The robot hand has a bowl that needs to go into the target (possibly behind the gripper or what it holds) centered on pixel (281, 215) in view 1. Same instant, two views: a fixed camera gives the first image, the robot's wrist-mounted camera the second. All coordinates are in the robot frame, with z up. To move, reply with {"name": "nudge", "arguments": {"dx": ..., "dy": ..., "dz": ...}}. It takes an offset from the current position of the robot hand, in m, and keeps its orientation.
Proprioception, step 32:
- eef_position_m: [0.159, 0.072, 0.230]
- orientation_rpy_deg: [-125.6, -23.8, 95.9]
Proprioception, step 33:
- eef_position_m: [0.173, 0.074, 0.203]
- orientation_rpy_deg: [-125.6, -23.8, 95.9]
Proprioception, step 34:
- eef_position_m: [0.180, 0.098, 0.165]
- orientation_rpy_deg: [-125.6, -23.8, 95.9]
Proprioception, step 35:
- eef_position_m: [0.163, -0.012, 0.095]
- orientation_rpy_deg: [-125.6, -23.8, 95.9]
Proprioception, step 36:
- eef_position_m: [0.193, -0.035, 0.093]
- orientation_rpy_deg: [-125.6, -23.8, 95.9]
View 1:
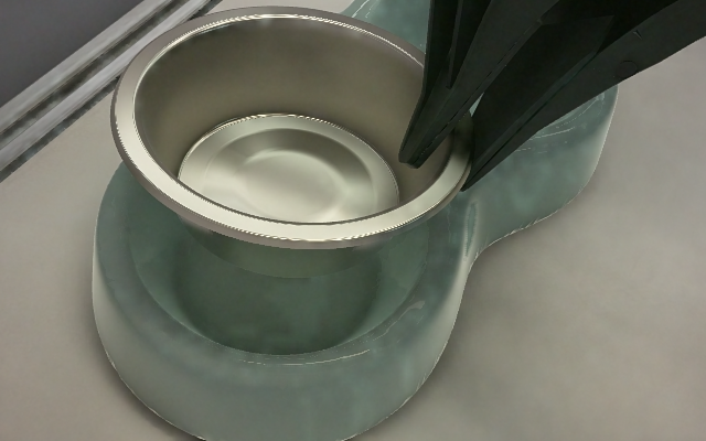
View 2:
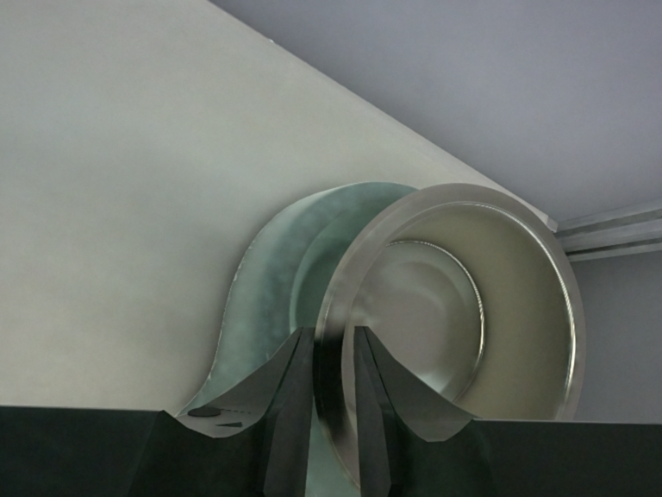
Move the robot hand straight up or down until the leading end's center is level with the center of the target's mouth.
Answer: {"name": "nudge", "arguments": {"dx": 0.000, "dy": 0.000, "dz": -0.008}}
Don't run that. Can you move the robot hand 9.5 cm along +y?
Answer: {"name": "nudge", "arguments": {"dx": 0.000, "dy": 0.095, "dz": 0.000}}
